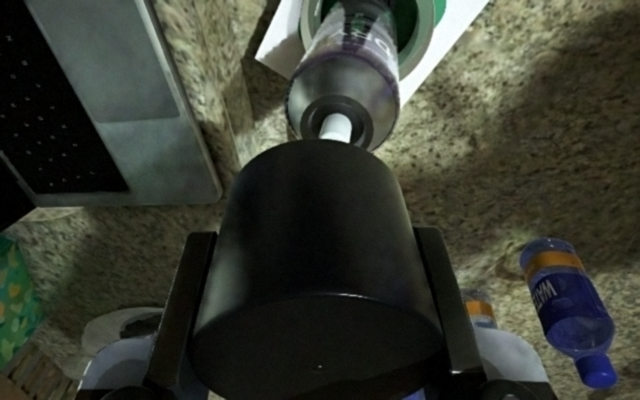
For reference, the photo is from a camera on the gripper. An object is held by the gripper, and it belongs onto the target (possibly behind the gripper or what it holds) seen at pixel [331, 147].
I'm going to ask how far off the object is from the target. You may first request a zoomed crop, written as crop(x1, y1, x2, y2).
crop(210, 120, 490, 400)
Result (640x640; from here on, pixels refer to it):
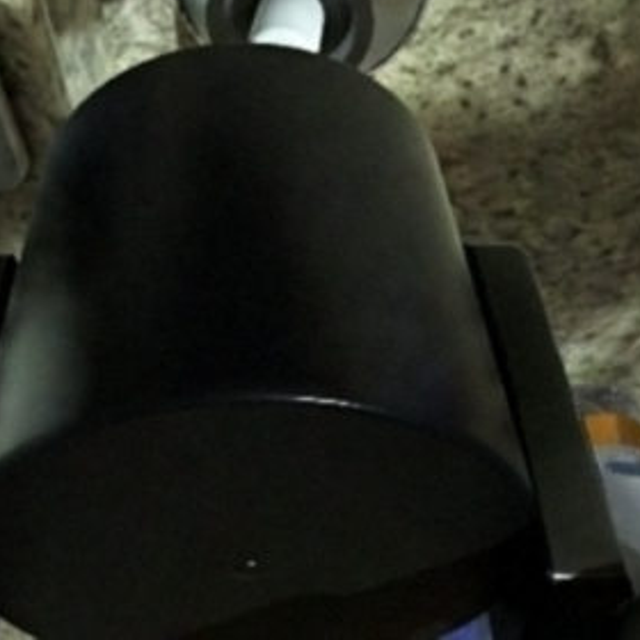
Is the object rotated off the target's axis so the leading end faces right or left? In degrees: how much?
10 deg left
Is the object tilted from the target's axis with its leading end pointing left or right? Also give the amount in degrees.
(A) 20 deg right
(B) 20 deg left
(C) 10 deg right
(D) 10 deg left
D
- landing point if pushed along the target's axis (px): (278, 63)
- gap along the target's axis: 37.8 mm
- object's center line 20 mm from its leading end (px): (243, 332)
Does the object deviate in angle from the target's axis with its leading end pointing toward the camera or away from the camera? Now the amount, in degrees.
0 deg
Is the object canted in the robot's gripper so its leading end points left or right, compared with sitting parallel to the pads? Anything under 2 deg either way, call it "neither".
neither
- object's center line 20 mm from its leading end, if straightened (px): (213, 327)
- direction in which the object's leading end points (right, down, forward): [-0.02, -0.65, 0.76]
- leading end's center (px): (241, 211)
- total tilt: 10 deg
